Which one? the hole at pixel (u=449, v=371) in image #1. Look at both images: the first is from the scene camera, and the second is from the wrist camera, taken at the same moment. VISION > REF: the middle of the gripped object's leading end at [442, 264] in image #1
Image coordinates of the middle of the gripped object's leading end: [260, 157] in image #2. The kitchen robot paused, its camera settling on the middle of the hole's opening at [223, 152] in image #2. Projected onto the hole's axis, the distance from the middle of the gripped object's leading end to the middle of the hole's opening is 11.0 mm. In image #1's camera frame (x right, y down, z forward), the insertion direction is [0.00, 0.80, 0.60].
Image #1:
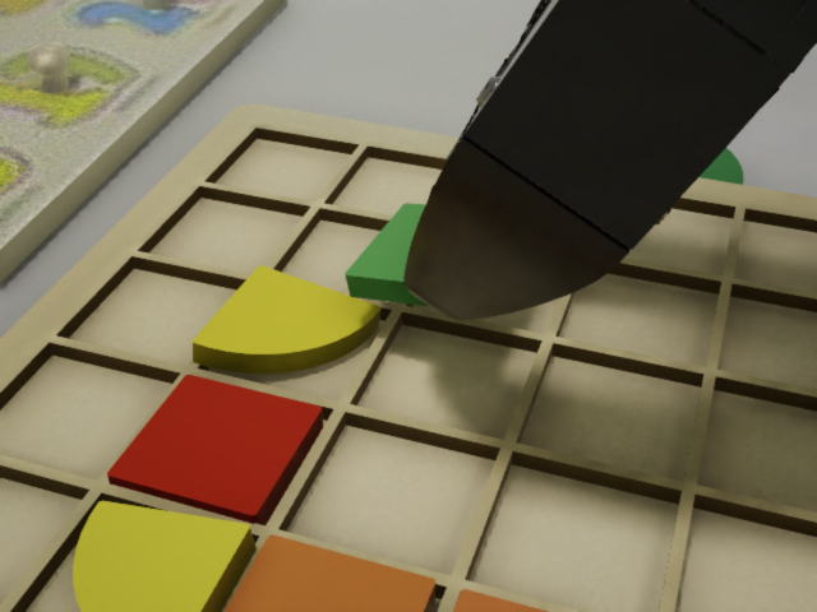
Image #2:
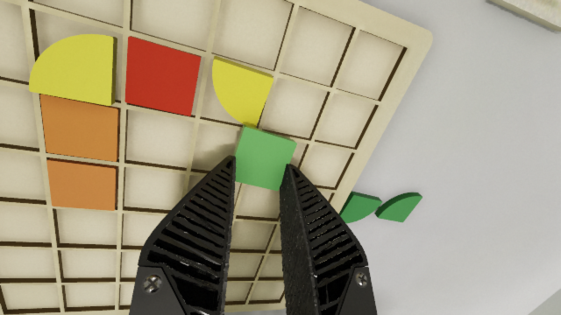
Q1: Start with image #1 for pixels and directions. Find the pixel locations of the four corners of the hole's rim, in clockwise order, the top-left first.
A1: [401, 311], [543, 340], [504, 440], [348, 404]
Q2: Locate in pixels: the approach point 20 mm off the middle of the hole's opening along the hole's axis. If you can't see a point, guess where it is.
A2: [451, 281]
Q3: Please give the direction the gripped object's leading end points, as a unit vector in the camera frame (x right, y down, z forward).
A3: [0.17, 0.82, 0.55]
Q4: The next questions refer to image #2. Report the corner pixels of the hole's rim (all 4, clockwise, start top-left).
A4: [198, 122], [256, 133], [243, 178], [190, 171]
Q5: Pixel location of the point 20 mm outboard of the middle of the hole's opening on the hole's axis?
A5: [224, 174]
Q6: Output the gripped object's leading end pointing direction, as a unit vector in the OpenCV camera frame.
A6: [-0.26, -0.34, 0.90]
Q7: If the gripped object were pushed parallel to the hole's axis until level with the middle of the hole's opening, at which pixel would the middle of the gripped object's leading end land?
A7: [257, 147]
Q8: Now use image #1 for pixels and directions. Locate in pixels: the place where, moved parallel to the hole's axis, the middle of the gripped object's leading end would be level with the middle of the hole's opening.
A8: [441, 311]
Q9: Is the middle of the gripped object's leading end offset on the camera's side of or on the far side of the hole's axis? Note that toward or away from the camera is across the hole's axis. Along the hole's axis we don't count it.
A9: far side
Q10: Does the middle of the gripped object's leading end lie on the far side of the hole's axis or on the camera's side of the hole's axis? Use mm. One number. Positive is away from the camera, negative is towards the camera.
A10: 18
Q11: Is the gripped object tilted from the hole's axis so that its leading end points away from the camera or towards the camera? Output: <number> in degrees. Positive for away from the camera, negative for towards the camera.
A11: -3
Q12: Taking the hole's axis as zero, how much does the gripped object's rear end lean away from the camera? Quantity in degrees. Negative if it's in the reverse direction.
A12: 3
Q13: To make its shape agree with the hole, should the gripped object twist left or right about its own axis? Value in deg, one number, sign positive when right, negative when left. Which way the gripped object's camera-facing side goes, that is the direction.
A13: 6
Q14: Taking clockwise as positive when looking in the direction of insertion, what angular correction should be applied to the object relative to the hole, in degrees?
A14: -6°
